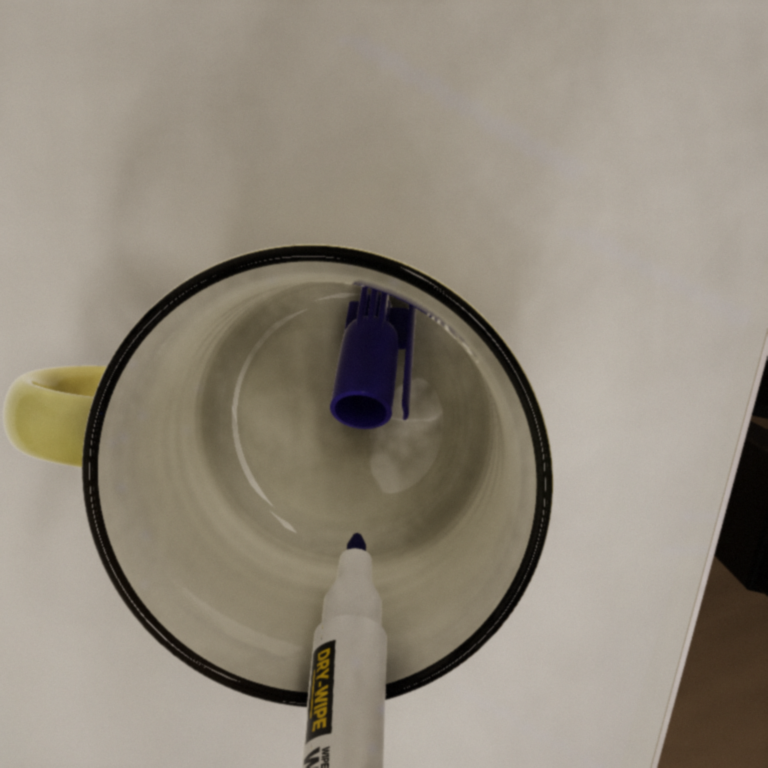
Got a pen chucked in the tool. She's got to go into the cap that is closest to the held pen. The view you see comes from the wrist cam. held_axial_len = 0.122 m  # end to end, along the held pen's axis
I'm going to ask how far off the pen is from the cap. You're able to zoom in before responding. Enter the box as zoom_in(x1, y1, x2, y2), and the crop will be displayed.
zoom_in(200, 310, 580, 690)
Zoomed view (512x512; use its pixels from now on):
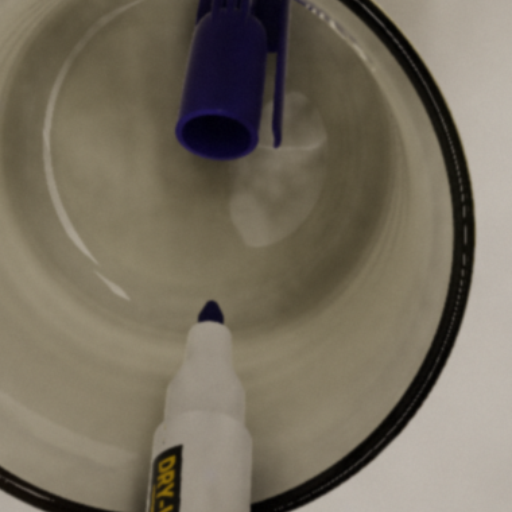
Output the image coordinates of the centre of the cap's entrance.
[216, 136]
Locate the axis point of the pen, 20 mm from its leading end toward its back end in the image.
[205, 396]
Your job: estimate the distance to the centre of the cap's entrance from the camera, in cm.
22.3 cm
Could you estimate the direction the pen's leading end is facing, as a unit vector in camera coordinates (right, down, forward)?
[0.02, -0.61, 0.79]
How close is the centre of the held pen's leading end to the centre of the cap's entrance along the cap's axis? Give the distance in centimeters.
3.29 cm
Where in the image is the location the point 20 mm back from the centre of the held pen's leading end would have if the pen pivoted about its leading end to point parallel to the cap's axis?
[197, 411]
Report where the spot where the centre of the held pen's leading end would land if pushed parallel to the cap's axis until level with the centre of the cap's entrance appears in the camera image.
[232, 148]
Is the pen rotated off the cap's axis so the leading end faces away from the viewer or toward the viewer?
Away
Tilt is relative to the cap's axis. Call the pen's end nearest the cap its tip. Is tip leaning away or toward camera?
away
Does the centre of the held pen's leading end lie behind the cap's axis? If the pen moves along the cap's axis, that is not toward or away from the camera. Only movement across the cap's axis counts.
Yes
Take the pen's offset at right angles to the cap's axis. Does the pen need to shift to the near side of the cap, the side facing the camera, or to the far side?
near
